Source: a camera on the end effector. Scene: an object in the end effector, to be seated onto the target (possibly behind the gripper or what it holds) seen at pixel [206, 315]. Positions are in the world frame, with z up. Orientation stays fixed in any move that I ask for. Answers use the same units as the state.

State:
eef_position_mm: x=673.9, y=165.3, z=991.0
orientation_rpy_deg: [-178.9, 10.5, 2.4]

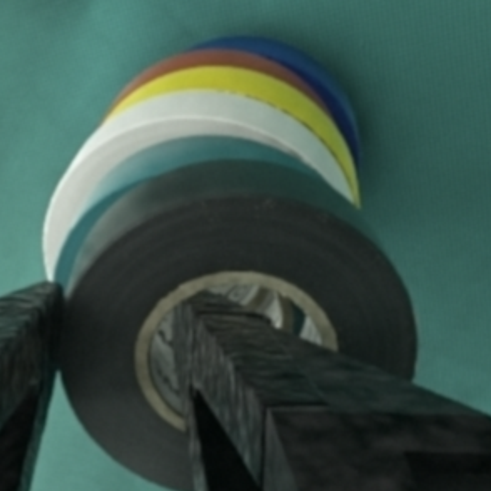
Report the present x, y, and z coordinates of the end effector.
x=673.9, y=165.3, z=991.0

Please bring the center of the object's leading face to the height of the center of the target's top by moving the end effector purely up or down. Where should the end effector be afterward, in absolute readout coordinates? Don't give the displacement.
x=673.9, y=165.3, z=983.7
